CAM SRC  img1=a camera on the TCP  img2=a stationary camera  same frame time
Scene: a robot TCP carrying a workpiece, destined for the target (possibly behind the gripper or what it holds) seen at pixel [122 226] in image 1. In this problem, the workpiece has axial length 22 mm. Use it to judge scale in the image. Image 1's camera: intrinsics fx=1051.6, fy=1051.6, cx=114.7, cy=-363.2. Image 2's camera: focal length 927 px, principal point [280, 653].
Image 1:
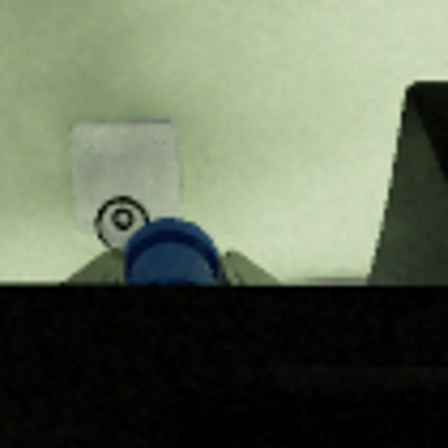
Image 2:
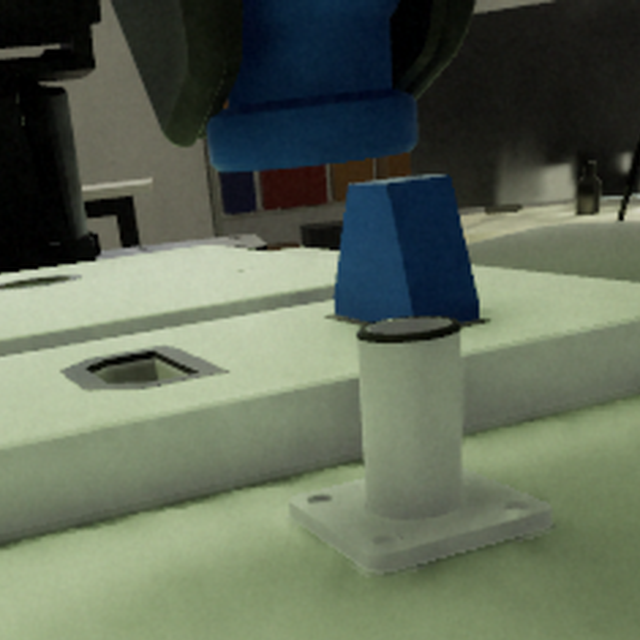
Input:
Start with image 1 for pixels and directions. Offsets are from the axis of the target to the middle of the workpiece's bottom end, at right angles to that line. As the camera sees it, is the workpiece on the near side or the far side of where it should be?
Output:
the near side
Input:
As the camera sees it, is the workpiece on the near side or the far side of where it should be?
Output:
the near side
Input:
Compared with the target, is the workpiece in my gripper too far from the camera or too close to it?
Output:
It's too close to the camera.
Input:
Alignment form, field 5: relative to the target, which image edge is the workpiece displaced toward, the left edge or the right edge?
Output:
Right edge
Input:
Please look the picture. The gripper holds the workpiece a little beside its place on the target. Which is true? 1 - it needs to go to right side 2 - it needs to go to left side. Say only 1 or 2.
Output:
2
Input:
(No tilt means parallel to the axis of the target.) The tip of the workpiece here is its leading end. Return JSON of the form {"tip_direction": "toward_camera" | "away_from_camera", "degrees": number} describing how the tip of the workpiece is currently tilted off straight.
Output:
{"tip_direction": "away_from_camera", "degrees": 2}
